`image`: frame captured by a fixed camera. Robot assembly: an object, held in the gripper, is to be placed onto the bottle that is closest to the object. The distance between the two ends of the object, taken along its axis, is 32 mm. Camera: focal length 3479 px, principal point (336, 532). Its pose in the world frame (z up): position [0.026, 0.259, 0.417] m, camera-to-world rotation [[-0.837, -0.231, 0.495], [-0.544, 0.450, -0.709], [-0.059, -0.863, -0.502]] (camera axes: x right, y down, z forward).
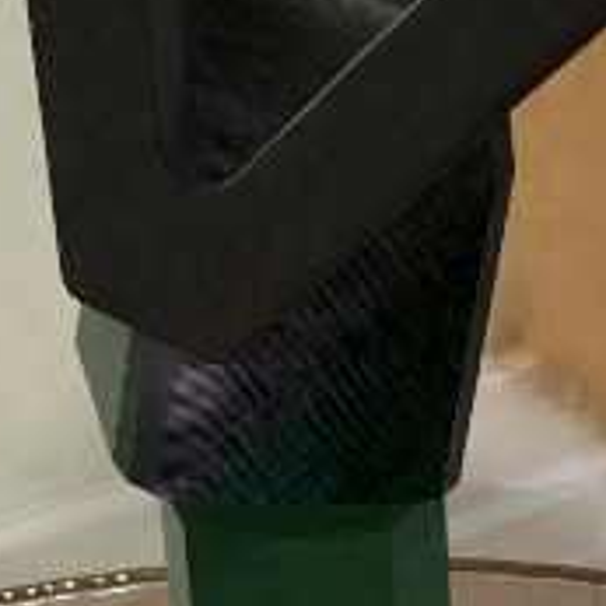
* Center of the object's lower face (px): (264, 402)
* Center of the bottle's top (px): (300, 477)
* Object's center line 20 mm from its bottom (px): (299, 188)
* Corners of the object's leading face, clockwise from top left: (62, 305), (388, 311), (477, 504), (125, 503)
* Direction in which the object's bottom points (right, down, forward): [-0.15, 0.83, 0.54]
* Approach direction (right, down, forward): [0.06, 0.86, 0.50]
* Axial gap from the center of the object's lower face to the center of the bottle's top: 6.5 mm
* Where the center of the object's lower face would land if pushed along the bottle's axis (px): (269, 471)

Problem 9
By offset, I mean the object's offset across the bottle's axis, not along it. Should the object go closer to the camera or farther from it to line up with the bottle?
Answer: Closer

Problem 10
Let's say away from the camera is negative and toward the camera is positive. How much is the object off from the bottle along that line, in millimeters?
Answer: -1.4 mm

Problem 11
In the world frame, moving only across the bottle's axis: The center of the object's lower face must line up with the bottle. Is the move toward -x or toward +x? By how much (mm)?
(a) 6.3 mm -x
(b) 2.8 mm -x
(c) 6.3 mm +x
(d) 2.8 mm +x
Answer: b

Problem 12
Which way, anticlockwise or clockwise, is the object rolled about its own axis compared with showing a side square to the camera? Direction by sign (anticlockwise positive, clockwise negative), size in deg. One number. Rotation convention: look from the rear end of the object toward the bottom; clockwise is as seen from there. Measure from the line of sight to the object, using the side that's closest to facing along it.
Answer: 17

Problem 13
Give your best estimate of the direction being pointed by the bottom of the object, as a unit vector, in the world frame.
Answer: [0.20, 0.07, -0.98]

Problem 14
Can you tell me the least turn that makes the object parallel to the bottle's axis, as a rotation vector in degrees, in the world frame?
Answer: [-4, 12, 0]

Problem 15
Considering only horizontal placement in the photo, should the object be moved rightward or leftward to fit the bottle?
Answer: It should be moved rightward.

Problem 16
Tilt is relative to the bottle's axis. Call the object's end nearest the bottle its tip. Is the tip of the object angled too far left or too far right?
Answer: Too far left

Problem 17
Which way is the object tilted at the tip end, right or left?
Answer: Left

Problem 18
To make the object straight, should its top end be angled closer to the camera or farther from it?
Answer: It should be angled farther from the camera.

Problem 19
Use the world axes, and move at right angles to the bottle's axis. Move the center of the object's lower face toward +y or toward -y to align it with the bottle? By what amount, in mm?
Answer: 0.3 mm -y

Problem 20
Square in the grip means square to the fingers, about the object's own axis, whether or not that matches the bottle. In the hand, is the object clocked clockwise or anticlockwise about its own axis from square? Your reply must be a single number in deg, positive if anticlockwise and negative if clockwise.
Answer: 31
